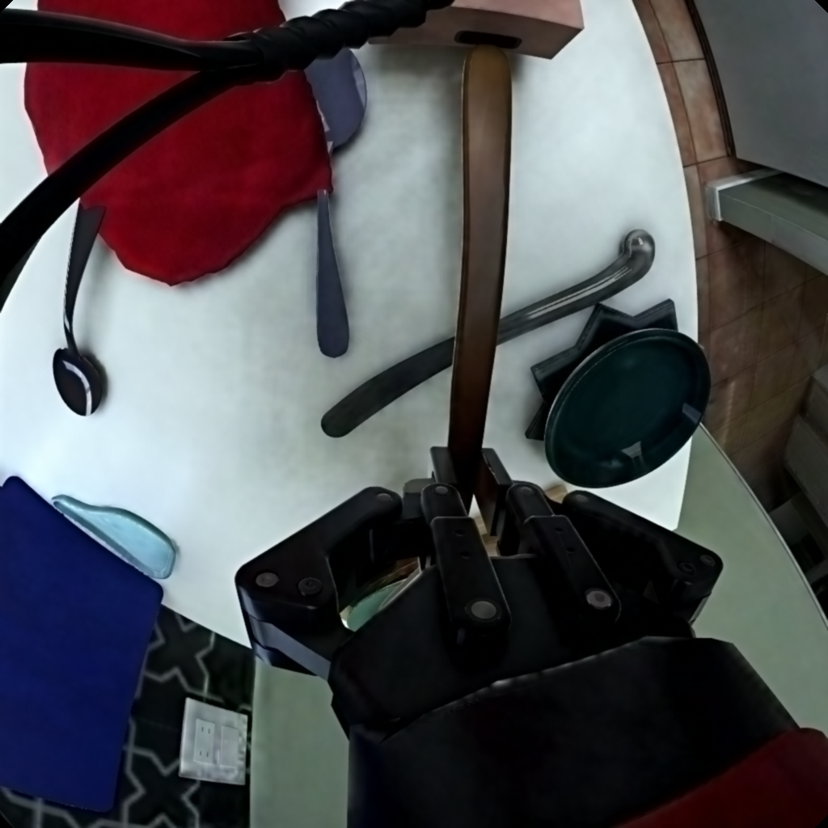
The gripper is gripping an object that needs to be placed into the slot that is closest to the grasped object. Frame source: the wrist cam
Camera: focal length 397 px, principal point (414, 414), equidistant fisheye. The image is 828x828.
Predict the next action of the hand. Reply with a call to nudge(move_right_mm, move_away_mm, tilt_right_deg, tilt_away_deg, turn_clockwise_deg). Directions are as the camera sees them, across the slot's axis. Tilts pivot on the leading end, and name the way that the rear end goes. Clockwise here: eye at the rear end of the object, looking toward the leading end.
nudge(0.2, -3.5, 4, 1, 2)

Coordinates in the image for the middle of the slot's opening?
(488, 39)

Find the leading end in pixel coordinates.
(488, 46)

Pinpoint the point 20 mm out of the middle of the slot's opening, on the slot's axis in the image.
(491, 82)

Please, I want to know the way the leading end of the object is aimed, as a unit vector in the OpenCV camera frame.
[0.05, -0.92, -0.39]

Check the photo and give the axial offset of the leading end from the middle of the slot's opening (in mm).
1

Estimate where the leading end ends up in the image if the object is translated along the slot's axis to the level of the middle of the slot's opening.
(488, 44)

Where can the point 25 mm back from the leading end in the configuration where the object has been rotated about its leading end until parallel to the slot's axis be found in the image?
(491, 100)
